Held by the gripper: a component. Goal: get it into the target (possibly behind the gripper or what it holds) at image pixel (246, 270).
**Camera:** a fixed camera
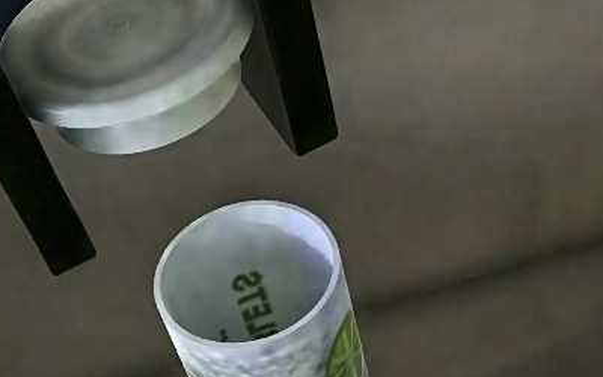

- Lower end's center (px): [146, 87]
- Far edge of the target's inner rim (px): [224, 210]
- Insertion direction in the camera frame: [0.12, 0.64, 0.76]
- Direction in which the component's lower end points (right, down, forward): [0.17, 0.68, 0.72]
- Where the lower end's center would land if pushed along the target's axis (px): [204, 245]
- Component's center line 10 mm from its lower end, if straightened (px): [125, 32]
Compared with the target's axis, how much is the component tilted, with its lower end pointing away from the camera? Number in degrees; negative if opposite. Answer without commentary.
-4
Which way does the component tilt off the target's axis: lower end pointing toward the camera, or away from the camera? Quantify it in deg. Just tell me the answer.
Toward, 4 deg
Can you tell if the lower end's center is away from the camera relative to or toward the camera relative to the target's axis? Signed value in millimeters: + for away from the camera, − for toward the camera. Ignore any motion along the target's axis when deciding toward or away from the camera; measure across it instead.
+8.1
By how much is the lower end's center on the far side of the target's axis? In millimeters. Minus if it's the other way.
+8.1
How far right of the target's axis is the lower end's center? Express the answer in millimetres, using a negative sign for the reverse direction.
-4.9
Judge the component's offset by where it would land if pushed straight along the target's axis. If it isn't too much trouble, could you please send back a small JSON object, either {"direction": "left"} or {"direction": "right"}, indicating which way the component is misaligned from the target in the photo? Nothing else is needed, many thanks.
{"direction": "left"}
